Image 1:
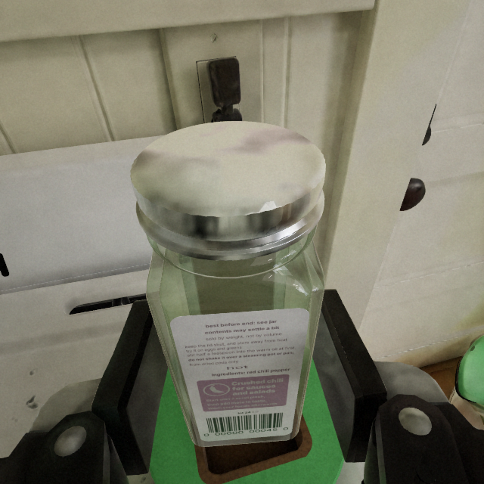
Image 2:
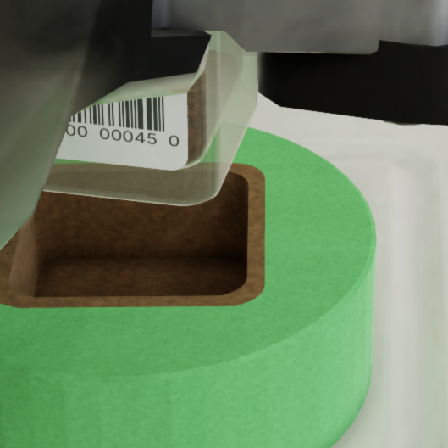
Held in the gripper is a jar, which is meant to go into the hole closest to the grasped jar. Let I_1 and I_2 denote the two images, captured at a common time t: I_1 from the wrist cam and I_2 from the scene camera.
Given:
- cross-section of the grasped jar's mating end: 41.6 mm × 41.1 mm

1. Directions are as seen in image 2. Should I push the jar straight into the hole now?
No. Turn the jar 11.3 degrees counterclockwise, as seen from its tail end. Then push it straight in.
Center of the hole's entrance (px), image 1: (244, 410)
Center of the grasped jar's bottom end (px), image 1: (242, 392)
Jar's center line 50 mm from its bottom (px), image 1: (237, 316)
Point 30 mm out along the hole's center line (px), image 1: (242, 377)
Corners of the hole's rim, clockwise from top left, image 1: (191, 379), (273, 356), (307, 446), (207, 478)
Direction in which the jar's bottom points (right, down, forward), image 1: [0.03, 0.76, 0.65]
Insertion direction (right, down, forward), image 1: [0.04, 0.74, 0.67]
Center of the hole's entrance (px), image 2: (134, 230)
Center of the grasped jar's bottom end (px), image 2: (127, 146)
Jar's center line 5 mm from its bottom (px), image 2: (126, 121)
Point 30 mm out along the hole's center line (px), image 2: (125, 85)
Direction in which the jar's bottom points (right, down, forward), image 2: [-0.02, 0.87, 0.50]
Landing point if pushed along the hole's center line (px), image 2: (132, 229)
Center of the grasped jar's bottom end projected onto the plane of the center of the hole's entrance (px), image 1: (243, 410)
